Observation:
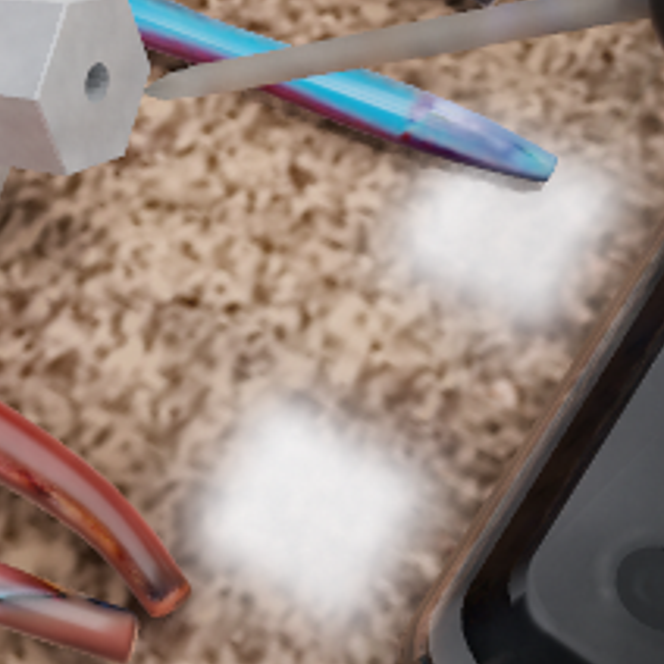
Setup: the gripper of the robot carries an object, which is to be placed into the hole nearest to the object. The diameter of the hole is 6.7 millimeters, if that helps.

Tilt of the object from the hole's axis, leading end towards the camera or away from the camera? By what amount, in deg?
7° away

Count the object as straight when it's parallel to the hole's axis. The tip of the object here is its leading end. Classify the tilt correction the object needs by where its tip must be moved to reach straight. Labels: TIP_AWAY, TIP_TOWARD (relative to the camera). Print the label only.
TIP_TOWARD

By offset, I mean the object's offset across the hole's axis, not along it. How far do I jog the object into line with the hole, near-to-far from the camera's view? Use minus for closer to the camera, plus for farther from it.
-7 mm

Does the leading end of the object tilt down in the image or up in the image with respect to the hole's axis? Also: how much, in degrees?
14° down

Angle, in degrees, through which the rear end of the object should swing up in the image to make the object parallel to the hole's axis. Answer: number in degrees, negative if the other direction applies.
-14
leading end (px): (145, 90)
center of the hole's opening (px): (97, 83)
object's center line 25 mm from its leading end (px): (278, 65)
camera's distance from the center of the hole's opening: 22.4 cm
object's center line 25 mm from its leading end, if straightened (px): (288, 107)
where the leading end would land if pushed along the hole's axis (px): (121, 88)
